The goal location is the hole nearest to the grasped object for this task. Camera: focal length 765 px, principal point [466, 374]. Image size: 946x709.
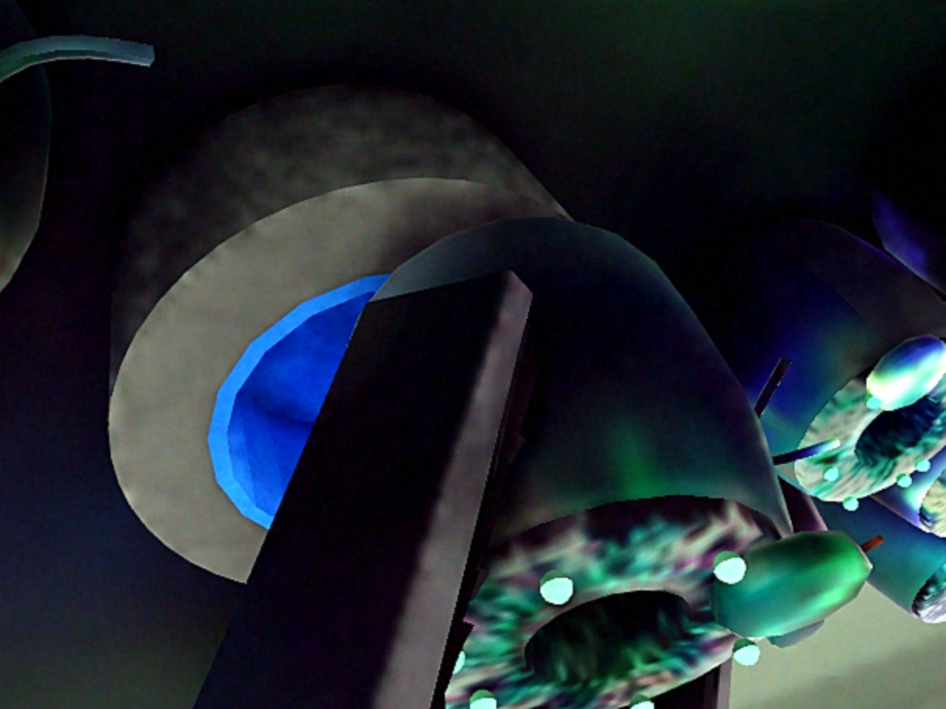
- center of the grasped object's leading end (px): [507, 352]
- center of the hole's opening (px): [397, 426]
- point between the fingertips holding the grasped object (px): [579, 436]
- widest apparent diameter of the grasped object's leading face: 324 px
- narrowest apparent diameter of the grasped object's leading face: 232 px
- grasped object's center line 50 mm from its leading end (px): [618, 668]
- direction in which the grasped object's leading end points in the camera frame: [-0.20, -0.68, 0.70]
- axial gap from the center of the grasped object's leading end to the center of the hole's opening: 4.7 mm
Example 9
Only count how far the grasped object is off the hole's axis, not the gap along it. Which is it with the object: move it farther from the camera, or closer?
Move it farther from the camera, 8.5 mm.
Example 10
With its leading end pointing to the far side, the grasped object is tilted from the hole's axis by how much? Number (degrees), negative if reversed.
-1
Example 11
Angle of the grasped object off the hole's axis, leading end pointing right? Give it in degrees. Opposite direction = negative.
8
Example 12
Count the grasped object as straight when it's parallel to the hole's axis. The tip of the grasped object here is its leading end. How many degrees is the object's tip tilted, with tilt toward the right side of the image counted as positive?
8°
